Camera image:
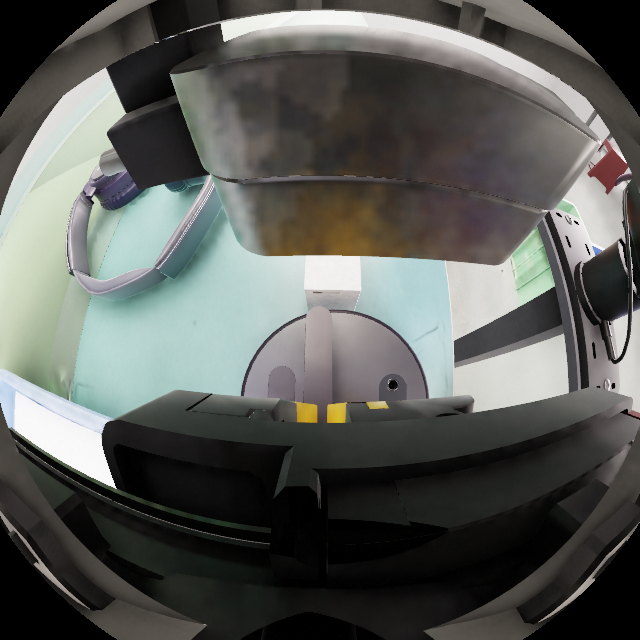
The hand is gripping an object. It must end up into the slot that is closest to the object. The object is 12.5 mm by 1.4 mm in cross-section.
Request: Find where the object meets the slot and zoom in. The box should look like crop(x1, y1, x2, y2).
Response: crop(240, 270, 370, 400)
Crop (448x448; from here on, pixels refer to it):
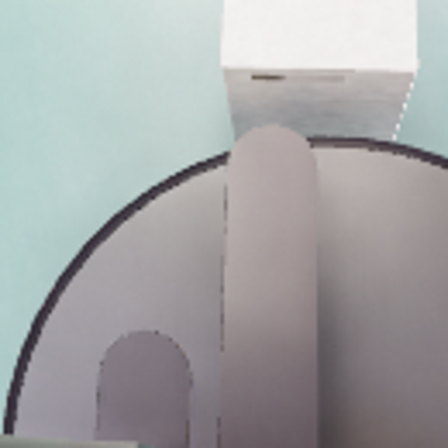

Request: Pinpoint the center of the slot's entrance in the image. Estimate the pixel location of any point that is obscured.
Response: (297, 78)

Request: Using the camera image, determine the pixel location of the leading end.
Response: (272, 127)

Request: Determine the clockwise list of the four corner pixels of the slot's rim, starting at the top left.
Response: (250, 74), (345, 76), (344, 82), (251, 80)

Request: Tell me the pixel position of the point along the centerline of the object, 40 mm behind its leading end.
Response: (268, 417)

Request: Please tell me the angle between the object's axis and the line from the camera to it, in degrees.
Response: 66°

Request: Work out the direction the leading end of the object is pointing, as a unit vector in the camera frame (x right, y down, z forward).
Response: [0.01, -0.93, 0.37]

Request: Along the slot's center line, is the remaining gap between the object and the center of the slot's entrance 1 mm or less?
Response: no

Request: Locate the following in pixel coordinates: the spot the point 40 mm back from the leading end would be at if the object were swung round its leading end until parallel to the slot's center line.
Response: (264, 418)

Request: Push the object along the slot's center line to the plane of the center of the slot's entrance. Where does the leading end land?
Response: (274, 78)

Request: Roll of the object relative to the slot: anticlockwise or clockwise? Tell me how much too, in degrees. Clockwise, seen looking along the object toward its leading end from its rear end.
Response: clockwise, 3°

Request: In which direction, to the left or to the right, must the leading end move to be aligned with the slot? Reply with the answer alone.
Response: right

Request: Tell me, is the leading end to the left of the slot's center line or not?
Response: yes

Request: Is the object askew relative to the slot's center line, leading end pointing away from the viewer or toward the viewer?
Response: away
